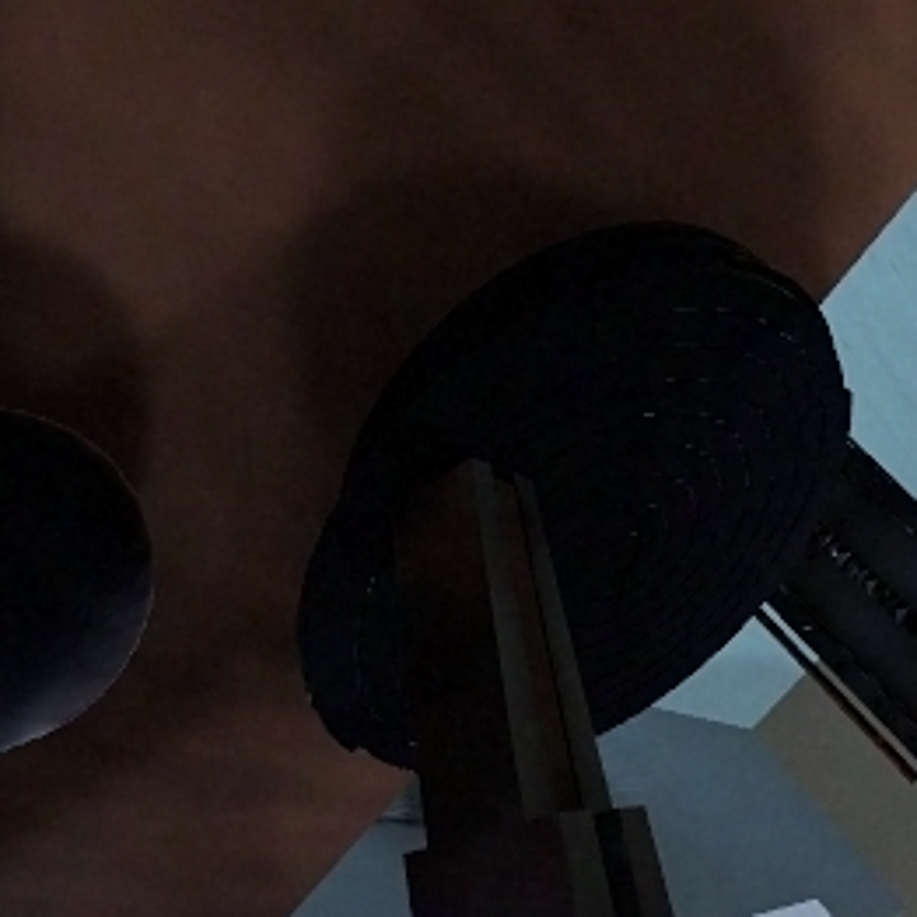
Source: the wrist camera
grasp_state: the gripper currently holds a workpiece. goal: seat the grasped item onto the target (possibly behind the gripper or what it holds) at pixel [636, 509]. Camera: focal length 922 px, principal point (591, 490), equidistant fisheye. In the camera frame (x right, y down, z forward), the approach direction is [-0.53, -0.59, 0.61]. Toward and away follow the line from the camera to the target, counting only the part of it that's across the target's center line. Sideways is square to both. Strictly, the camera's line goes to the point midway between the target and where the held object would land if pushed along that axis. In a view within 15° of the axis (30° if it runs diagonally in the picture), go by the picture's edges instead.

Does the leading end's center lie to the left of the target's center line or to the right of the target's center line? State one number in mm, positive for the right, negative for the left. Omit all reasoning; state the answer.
-11.1
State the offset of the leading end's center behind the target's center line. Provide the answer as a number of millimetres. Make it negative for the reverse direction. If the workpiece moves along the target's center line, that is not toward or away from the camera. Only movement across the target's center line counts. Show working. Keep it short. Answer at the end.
Leading end at (602, 554), target at (636, 509)
Gap along the axis ≈ 18.0 mm
Pushed straight on, it lands at (553, 497)
Its miss has a component of 64.9 px toward the viewer
Scale that way ≈ 2.89 px/mm
Offset = 64.9 / 2.89 = 22.5 mm
So: -22.5
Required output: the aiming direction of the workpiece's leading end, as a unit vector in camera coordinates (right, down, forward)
[-0.53, -0.60, 0.60]
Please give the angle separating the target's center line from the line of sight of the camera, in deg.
55
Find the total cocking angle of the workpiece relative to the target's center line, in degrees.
1
